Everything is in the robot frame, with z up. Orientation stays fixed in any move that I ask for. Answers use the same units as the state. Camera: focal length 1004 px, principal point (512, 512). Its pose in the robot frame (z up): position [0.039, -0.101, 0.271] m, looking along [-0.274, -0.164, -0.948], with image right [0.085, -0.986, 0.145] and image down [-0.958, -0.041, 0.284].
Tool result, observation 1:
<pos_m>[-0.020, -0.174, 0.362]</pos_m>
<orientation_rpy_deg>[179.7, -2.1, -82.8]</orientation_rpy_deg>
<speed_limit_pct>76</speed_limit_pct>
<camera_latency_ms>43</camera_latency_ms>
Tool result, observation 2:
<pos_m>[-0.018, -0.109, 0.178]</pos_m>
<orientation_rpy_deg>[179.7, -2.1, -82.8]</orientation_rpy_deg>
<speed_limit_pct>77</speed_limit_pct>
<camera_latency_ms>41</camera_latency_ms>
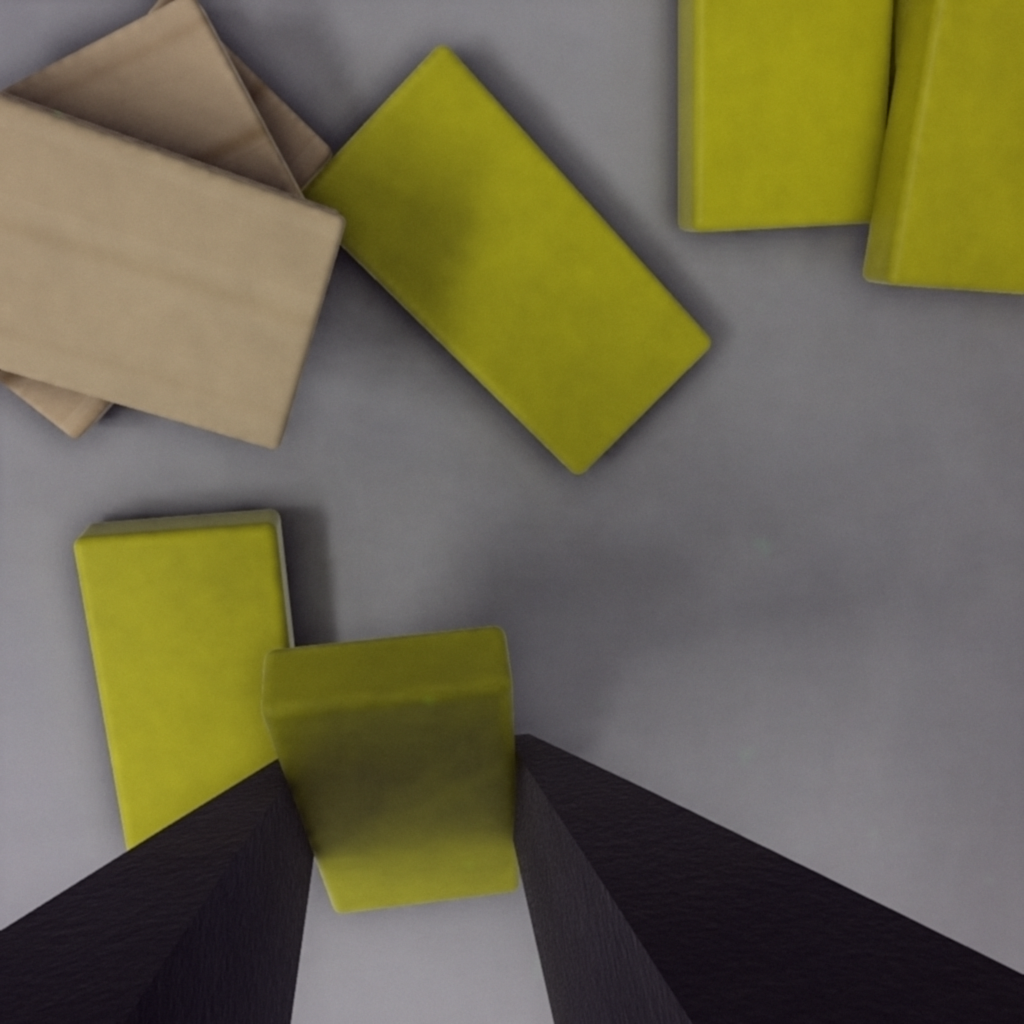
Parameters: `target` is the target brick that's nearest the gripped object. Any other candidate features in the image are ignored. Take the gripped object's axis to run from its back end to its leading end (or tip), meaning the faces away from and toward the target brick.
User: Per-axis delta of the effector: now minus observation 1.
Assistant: [0.002, 0.065, -0.184]

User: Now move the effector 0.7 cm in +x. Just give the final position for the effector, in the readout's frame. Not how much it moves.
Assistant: [-0.011, -0.109, 0.178]

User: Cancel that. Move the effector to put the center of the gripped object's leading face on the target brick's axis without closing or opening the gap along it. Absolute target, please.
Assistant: [-0.020, -0.086, 0.178]
